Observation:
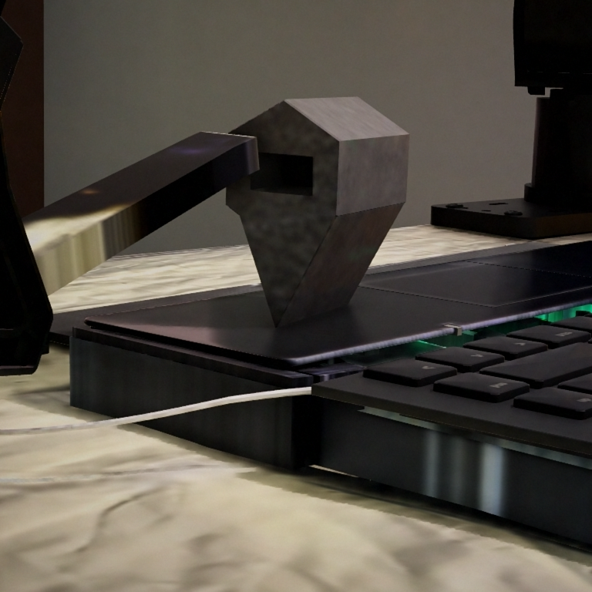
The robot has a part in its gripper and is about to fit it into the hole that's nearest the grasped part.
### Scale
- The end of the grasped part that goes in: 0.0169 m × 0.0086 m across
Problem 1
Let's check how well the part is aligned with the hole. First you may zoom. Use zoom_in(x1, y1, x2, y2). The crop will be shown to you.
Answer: zoom_in(60, 20, 360, 320)
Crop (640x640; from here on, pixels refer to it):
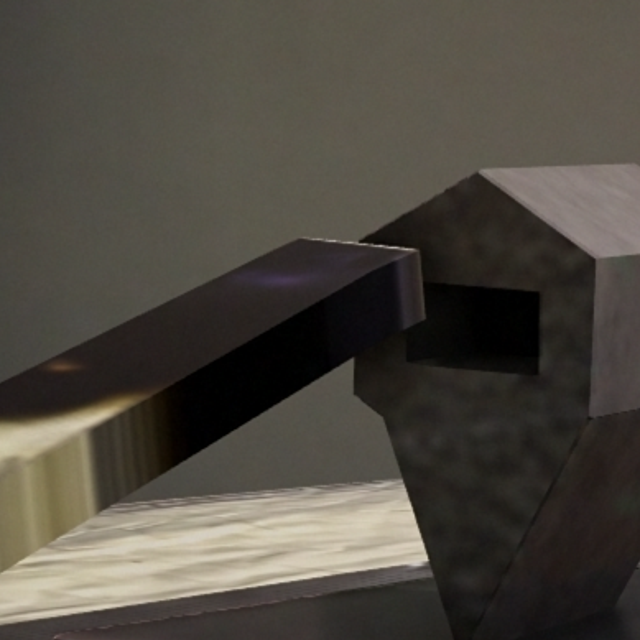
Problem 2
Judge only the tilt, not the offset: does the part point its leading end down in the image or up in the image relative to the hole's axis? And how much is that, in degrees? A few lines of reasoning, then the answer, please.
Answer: Leading end at (364, 276)
50 mm back along its center line: (144, 391)
If it were straight, that would be at (129, 299)
The difference has a component of 93.5 px down in the image
At about 9.58 px/mm, that's 93.5 / 9.58 = 9.8 mm
Its rear end leans asin(9.8 / 50) = 11° that way, so its leading end points up in the image
Answer: Up, 11 deg
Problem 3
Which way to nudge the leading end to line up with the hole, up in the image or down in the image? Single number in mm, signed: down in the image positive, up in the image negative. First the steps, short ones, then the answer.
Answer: Leading end at (364, 276), hole at (471, 327)
Gap along the axis ≈ 7.5 mm
Pushed straight in, it lands at (394, 274)
Its miss has a component of 62.2 px up in the image
Scale that way ≈ 8.35 px/mm
Offset = 62.2 / 8.35 = 7.4 mm
Answer: +7.4
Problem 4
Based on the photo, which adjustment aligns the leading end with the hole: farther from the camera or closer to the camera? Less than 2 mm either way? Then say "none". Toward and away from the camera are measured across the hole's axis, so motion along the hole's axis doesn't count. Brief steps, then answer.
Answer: Leading end at (364, 276), hole at (471, 327)
Gap along the axis ≈ 7.5 mm
Pushed straight in, it lands at (394, 274)
Its miss has a component of 70.7 px farther from the camera
Scale that way ≈ 7.31 px/mm
Offset = 70.7 / 7.31 = 9.7 mm
Answer: Closer
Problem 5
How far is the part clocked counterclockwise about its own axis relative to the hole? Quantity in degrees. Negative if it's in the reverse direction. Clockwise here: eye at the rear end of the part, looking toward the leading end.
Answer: -1
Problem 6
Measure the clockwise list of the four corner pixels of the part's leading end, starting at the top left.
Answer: (299, 237), (426, 247), (429, 317), (303, 305)
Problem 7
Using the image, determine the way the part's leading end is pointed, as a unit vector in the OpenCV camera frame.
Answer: [0.42, -0.33, 0.85]
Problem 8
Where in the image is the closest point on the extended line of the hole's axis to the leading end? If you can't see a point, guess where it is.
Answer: (442, 331)
